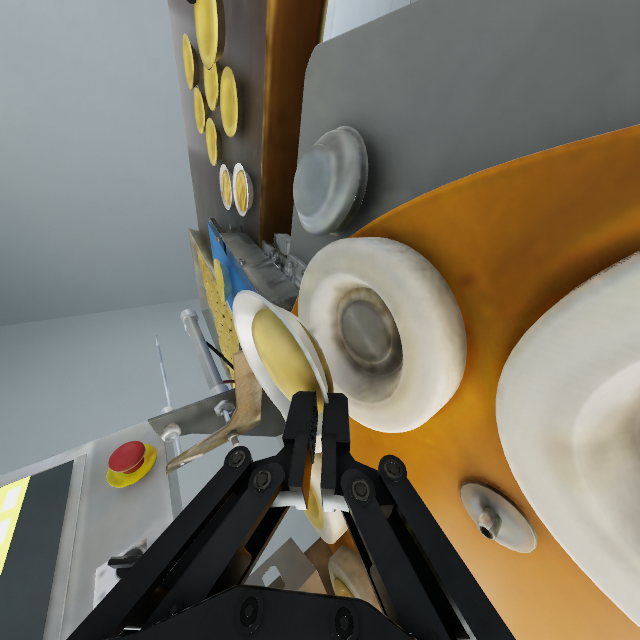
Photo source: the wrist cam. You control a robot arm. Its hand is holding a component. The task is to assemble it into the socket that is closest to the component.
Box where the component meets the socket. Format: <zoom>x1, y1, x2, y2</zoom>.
<zoom>260, 250, 480, 470</zoom>
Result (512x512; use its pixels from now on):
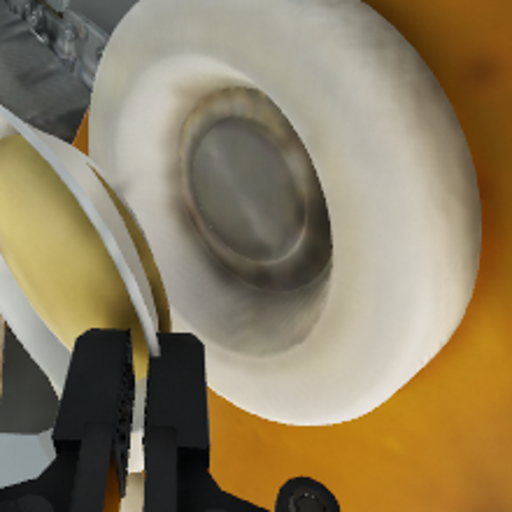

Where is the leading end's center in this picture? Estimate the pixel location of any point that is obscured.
x=85, y=236

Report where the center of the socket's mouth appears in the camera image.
x=200, y=210

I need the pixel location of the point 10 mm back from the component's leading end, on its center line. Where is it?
x=47, y=259

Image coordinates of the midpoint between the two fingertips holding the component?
x=145, y=327

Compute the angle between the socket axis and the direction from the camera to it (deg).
52

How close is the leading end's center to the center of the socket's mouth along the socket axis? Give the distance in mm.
26.5 mm

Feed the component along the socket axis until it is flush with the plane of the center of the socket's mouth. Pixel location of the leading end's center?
x=177, y=205

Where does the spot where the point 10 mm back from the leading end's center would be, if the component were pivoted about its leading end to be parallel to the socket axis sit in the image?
x=43, y=250

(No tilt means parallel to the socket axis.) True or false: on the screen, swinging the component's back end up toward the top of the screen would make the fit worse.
False

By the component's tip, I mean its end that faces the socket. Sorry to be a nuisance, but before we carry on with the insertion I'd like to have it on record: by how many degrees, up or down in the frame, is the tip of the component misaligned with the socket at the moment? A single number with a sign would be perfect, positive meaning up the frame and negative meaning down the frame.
+12°

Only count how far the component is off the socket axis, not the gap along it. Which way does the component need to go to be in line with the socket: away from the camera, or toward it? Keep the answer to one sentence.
It needs to go toward the camera.

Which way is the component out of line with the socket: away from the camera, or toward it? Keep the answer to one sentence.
It is out of line away from the camera.
